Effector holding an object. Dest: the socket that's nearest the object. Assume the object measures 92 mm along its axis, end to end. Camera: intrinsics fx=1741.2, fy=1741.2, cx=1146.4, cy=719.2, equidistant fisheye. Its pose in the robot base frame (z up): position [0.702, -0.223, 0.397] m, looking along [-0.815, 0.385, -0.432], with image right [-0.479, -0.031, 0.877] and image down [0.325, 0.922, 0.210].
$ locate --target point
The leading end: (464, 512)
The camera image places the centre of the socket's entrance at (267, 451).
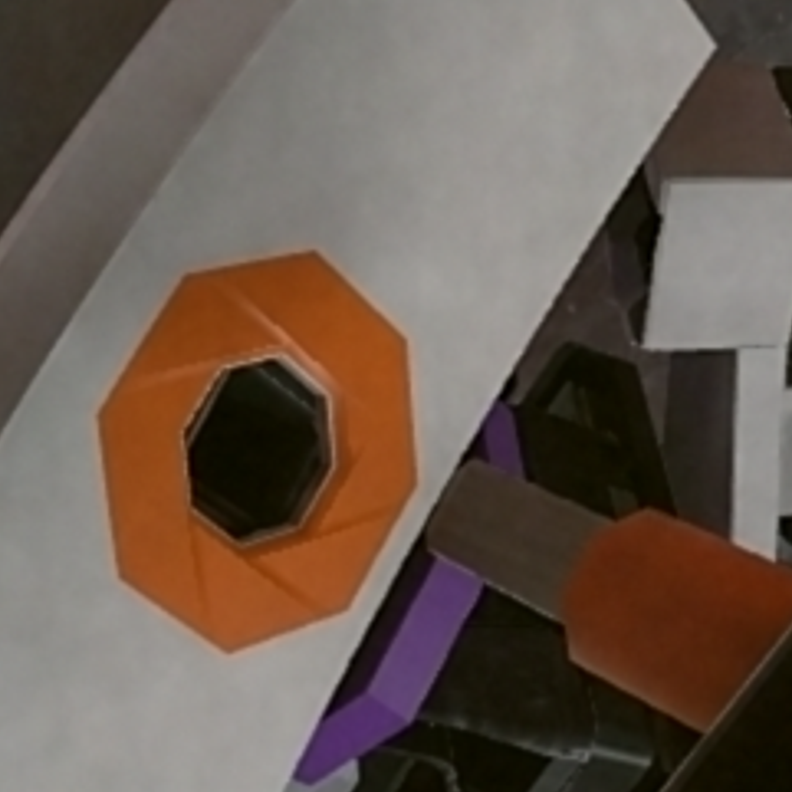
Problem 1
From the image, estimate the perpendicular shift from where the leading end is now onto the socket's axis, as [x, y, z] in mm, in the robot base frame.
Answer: [6.5, -4.5, 0.0]

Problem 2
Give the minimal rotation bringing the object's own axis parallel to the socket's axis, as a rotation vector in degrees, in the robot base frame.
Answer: [6, -8, 0]

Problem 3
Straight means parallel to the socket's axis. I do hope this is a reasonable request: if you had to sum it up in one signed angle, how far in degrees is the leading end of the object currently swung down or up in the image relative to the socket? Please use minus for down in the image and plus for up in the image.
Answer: +8°

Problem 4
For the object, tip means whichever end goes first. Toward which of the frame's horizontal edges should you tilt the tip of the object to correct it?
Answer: Toward the bottom edge

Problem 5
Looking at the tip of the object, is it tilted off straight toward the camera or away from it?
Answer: Away

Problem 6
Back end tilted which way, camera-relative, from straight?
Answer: Toward the camera.

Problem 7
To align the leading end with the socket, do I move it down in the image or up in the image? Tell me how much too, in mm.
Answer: up, 2 mm

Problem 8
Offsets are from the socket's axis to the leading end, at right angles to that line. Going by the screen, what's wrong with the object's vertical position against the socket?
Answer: It's low

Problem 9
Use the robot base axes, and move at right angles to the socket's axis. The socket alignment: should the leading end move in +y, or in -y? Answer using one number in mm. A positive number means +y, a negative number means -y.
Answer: -5

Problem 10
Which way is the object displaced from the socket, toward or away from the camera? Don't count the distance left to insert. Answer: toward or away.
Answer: away

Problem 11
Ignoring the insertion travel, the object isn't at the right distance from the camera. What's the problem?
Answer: It's too far from the camera.

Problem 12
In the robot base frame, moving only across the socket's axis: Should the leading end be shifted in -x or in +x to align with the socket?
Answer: +x
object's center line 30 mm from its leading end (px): (701, 629)
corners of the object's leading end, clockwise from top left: (454, 457), (512, 491), (473, 565), (414, 534)
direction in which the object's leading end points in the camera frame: [-0.80, -0.34, 0.50]
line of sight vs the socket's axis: 34 degrees

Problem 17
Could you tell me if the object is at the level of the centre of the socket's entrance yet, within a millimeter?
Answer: no
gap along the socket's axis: 18 mm
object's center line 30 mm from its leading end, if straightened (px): (742, 572)
